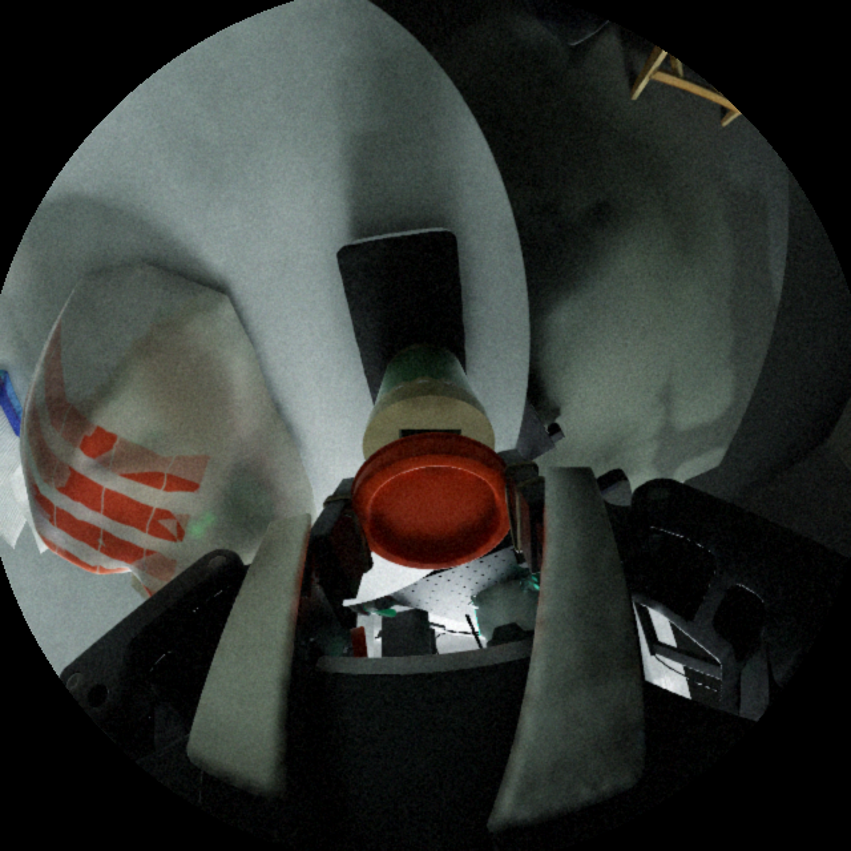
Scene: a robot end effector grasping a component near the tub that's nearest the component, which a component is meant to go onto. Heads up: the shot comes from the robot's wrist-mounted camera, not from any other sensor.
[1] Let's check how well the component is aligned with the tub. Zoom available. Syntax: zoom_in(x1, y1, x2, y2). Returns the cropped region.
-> zoom_in(310, 310, 600, 600)
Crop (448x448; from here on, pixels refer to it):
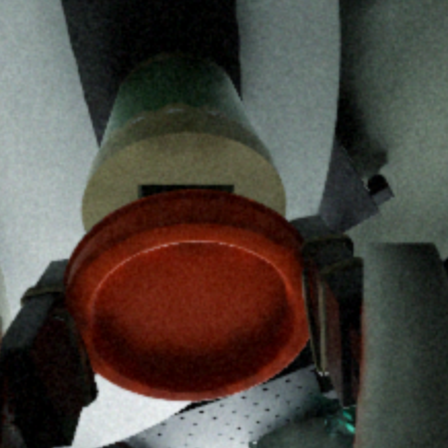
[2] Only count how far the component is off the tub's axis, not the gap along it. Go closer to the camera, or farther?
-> Closer.
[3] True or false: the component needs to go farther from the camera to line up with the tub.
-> False
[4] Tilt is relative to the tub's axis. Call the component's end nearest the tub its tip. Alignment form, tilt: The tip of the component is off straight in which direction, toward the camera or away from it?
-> The tip is off straight by 13° away from the camera.
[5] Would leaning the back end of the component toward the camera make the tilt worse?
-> Yes
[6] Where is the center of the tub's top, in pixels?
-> (184, 219)
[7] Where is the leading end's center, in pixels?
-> (191, 301)
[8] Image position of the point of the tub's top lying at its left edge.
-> (82, 227)
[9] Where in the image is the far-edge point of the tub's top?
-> (190, 283)
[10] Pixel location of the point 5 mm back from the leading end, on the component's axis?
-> (192, 318)
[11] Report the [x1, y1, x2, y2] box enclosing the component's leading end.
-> [63, 188, 315, 381]
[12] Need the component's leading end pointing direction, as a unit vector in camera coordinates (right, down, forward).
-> [-0.03, -0.45, 0.89]
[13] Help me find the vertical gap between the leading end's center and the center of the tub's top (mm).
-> 19.7 mm
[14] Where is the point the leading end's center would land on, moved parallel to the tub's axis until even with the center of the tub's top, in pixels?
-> (185, 232)
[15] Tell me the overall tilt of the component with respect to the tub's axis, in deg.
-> 13 deg
